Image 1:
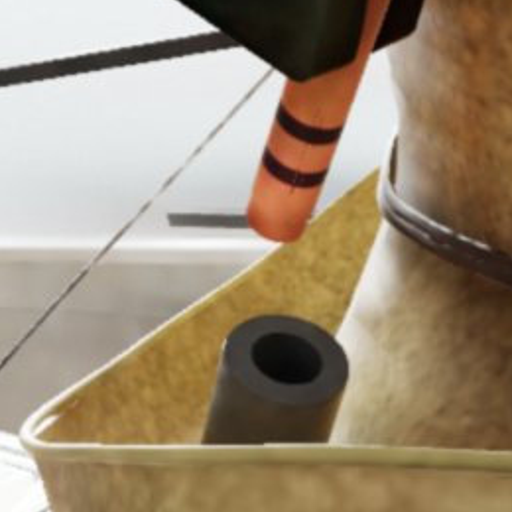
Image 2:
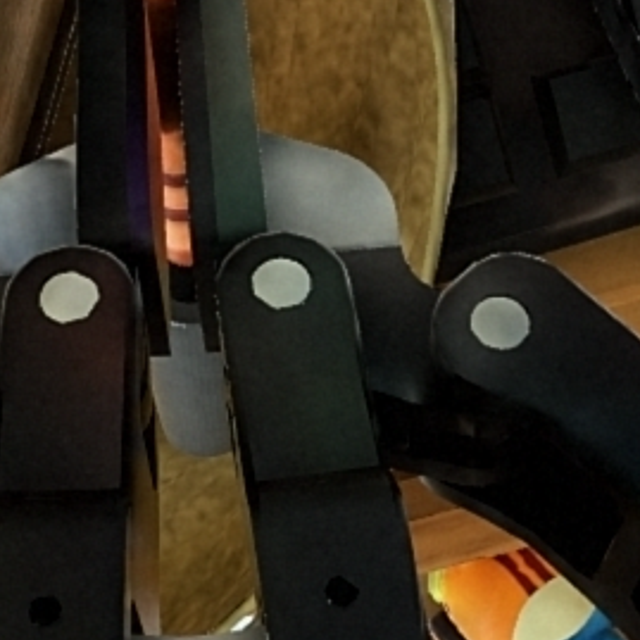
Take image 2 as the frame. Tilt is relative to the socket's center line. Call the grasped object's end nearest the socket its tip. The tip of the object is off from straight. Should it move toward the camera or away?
away
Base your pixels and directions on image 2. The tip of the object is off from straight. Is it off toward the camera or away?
toward
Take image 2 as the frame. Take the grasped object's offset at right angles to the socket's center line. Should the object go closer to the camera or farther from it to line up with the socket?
Farther
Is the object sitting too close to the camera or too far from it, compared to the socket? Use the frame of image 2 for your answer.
Too close
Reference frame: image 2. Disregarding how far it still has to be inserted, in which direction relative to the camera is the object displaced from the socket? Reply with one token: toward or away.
toward
